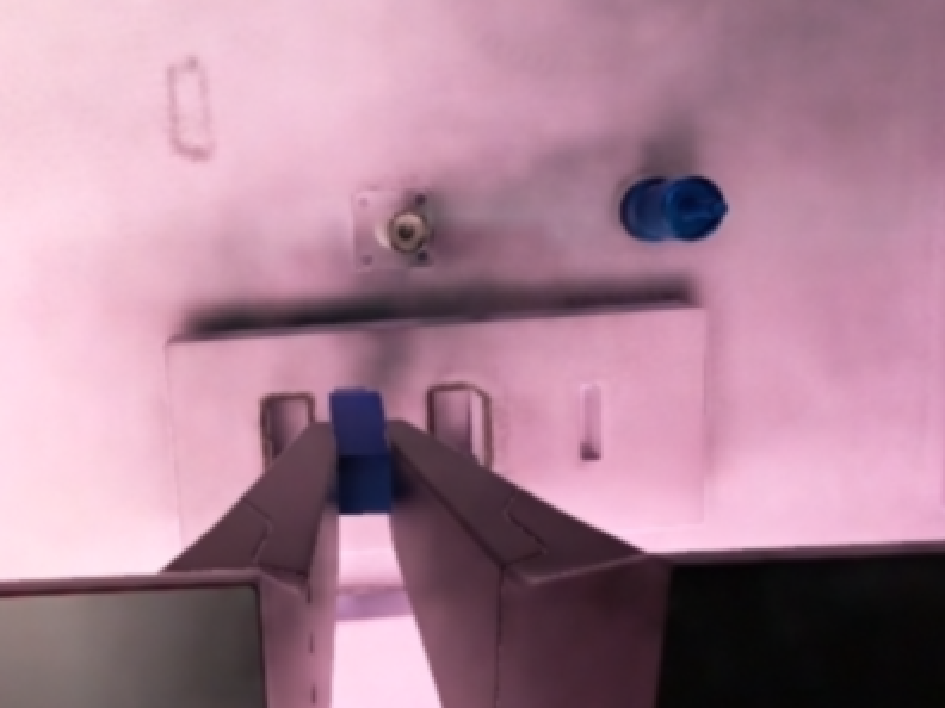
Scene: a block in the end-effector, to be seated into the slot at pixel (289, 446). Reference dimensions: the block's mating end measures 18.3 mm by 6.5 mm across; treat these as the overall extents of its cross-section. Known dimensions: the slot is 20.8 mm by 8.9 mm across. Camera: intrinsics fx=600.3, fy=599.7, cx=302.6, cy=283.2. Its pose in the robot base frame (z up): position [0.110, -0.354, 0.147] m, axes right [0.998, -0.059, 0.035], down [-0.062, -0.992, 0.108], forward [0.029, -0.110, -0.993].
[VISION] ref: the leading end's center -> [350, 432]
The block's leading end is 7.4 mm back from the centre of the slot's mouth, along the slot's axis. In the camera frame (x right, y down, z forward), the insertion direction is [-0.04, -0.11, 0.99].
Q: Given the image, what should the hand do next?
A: Tilt the block's rear end 3° away from the viewer, pivoting on its leading end. Shift the block 13 mm to the left and 4 mm away from the viewer. Then push it straight in.

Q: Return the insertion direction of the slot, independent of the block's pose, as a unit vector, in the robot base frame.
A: [0.00, 0.00, -1.00]

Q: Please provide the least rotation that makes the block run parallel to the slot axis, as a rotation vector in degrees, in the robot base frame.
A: [2, 2, 0]

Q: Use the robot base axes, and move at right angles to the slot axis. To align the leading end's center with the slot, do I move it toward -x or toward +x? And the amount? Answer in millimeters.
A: -x, 13 mm

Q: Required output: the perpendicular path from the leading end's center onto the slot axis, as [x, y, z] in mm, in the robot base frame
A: [-12.5, -5.1, 0.0]

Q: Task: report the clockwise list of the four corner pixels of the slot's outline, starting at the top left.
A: [266, 401], [307, 398], [313, 491], [272, 494]

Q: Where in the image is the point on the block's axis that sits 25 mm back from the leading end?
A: [363, 481]

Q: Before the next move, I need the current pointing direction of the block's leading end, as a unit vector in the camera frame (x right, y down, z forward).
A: [0.00, -0.07, 1.00]

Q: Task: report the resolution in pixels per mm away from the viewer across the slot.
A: 4.5

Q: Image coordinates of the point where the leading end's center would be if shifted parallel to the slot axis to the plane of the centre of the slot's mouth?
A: [346, 419]

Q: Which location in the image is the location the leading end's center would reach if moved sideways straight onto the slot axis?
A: [290, 460]
